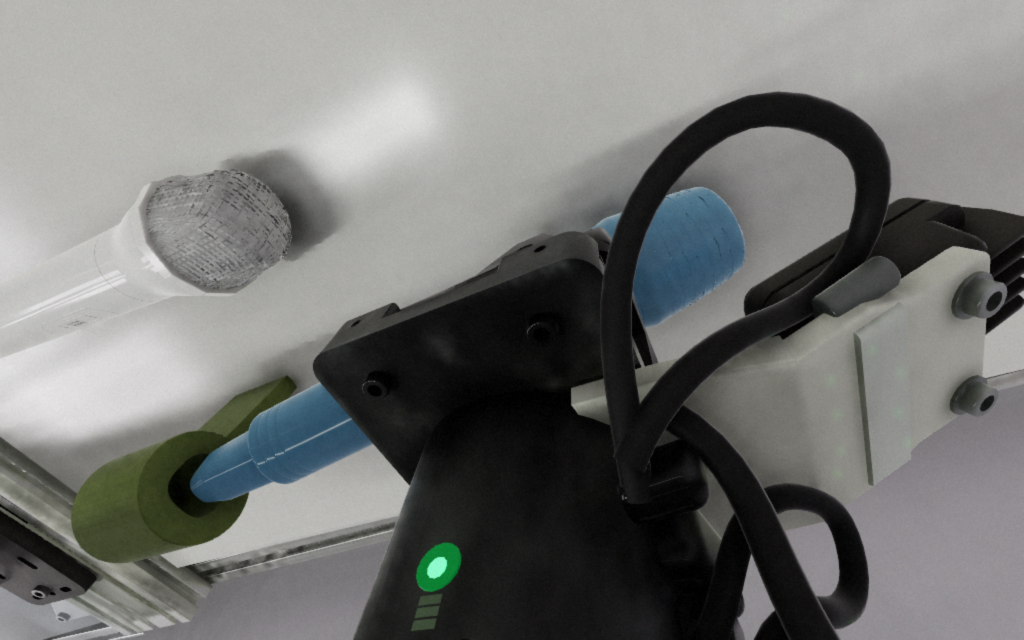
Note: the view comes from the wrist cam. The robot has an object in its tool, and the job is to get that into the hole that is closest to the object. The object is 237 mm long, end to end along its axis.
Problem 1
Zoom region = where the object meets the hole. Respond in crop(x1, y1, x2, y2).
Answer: crop(110, 340, 380, 610)
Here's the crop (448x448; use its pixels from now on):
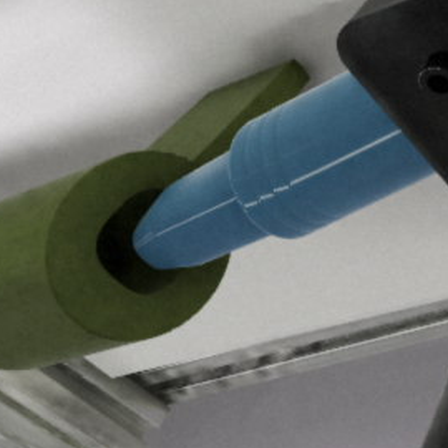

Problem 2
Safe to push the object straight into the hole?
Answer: Not yet. Swing the object's rear end 8° down in the image and 11° closer to the camera, pivoting on its leading end. Then push it straight in.
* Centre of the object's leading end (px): [160, 236]
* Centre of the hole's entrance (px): [151, 240]
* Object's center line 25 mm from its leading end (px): [242, 196]
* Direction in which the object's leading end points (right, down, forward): [-0.89, 0.44, 0.08]
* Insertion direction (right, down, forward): [-0.90, 0.33, 0.29]
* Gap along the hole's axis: 3.5 mm
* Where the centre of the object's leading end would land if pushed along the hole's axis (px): [151, 239]
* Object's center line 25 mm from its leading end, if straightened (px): [230, 213]
